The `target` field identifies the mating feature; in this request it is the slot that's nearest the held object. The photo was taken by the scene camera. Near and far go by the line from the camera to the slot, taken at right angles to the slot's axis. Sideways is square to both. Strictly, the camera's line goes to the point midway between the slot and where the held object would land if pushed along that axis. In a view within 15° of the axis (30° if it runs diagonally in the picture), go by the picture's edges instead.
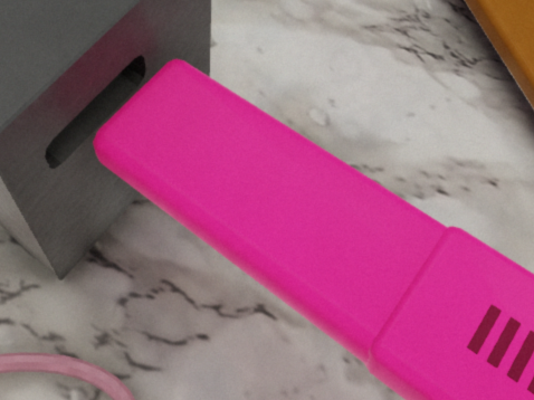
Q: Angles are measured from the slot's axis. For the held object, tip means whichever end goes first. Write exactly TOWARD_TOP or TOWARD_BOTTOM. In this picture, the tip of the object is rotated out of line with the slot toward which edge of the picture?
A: TOWARD_BOTTOM

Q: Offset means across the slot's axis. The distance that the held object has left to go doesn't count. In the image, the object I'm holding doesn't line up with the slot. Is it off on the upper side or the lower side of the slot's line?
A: upper

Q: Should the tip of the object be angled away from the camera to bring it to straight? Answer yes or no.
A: no

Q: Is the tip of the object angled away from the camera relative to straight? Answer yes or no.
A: yes

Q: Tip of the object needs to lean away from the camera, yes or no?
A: No

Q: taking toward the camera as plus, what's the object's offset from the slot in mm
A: -3 mm

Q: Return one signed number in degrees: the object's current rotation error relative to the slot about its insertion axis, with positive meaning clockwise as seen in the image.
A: 3.6
